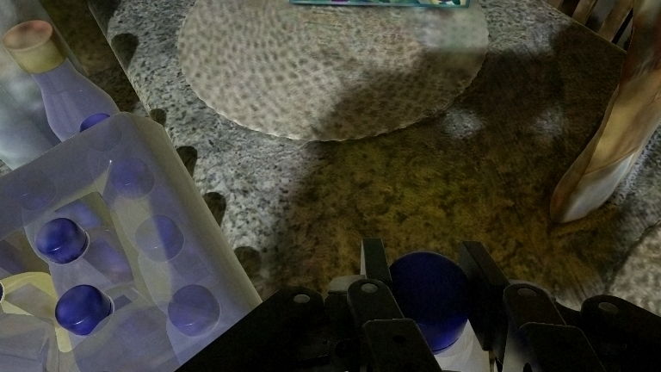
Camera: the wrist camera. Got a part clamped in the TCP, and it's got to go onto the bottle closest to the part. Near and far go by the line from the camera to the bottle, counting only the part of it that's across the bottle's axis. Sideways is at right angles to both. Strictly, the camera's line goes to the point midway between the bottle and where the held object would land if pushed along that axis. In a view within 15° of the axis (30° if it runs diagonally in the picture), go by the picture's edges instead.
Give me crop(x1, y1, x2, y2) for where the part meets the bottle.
crop(310, 162, 520, 372)
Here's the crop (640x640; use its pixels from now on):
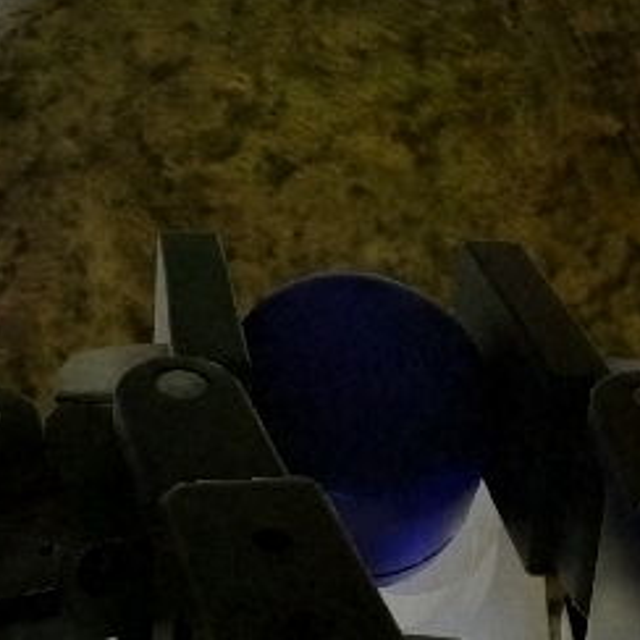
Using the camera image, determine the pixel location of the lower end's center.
(336, 461)
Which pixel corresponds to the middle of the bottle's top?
(393, 481)
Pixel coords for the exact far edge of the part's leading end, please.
(382, 359)
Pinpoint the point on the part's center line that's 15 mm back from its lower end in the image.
(355, 400)
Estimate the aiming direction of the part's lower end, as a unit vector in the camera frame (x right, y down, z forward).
[0.01, 0.67, 0.75]
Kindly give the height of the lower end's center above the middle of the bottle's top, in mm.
5.1
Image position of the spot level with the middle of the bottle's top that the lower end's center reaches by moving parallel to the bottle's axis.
(331, 475)
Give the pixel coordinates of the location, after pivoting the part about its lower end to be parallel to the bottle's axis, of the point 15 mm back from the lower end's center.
(353, 416)
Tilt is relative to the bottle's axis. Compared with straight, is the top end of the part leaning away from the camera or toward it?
Away
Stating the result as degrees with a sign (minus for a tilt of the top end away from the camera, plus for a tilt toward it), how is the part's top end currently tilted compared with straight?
-7°
